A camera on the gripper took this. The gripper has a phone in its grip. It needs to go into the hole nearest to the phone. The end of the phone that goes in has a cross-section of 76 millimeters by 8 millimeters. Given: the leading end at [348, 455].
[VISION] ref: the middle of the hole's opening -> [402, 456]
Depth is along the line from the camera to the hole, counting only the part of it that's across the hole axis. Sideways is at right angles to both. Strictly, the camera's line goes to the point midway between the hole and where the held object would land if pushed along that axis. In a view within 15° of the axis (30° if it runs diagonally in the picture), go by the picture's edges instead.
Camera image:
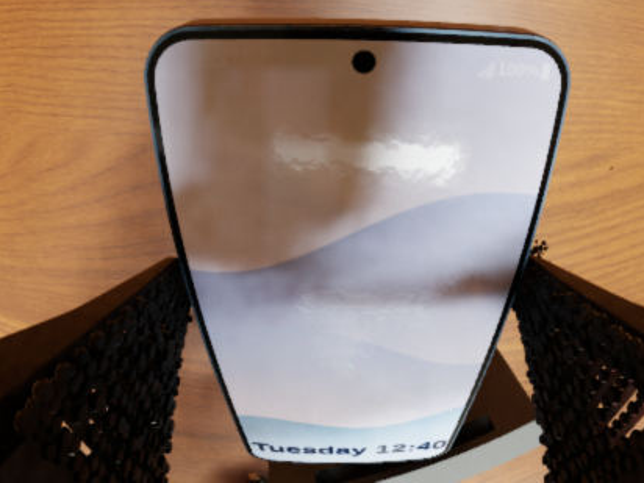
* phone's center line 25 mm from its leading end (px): [349, 431]
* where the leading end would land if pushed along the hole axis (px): [361, 472]
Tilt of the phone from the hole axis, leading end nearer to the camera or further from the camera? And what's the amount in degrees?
19° further
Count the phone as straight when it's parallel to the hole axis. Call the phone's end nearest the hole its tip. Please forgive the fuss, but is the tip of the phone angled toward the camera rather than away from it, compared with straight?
No
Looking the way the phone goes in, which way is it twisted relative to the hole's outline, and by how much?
Clockwise, 7°
